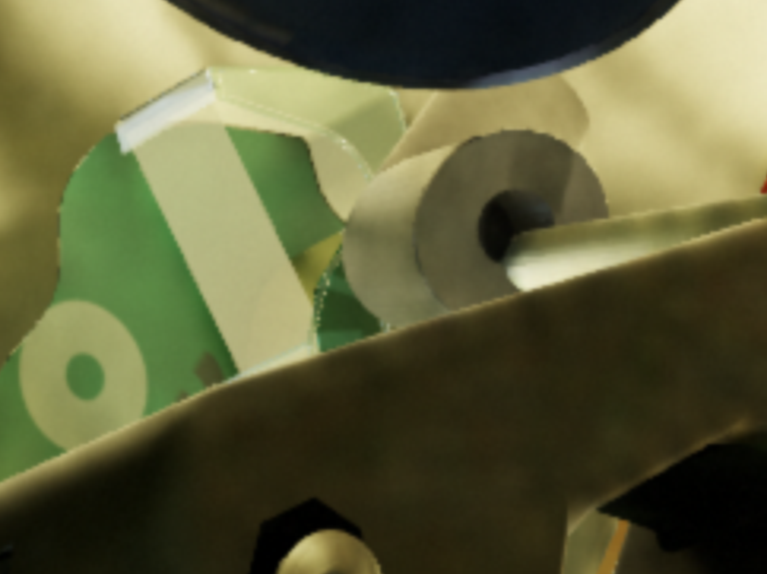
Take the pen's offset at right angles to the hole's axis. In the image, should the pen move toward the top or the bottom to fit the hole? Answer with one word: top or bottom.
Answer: top
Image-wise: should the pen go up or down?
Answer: Up
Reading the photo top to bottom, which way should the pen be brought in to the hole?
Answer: Toward the top
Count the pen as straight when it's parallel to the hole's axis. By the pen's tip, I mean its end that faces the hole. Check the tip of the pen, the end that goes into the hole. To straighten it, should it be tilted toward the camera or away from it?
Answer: Away from it
